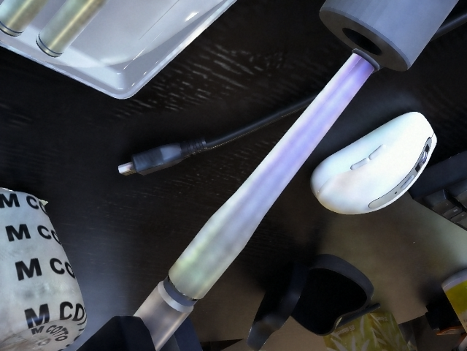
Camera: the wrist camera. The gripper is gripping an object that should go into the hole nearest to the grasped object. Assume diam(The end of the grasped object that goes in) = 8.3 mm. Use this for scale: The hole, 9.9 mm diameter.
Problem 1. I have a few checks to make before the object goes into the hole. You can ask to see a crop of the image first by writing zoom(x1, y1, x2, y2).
zoom(190, 0, 450, 260)
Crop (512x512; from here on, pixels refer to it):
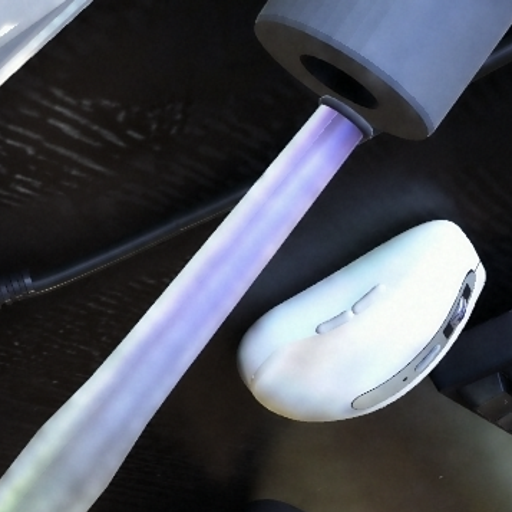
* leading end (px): (348, 113)
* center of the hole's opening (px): (338, 82)
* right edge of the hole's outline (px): (378, 108)
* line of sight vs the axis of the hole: 77°
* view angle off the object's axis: 80°
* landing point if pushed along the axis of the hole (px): (373, 78)

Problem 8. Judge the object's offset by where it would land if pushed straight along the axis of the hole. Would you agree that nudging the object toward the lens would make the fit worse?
Yes

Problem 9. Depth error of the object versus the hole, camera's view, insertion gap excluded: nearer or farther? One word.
nearer

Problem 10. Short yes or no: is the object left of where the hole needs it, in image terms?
No
